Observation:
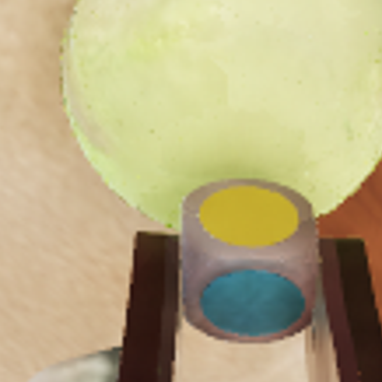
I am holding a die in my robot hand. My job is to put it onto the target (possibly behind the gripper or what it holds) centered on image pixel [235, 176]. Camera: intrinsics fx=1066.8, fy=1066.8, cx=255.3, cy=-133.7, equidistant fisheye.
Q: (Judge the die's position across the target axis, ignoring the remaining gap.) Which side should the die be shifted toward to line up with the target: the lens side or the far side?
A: the lens side
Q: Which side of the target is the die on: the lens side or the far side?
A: the far side
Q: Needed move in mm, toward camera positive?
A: 3.0 mm
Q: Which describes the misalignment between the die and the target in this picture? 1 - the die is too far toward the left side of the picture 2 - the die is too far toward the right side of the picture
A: 2
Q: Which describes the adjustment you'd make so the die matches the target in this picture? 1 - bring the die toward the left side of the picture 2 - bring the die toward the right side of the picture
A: 1
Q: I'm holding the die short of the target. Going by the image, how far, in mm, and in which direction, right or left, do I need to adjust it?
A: 1.2 mm, left
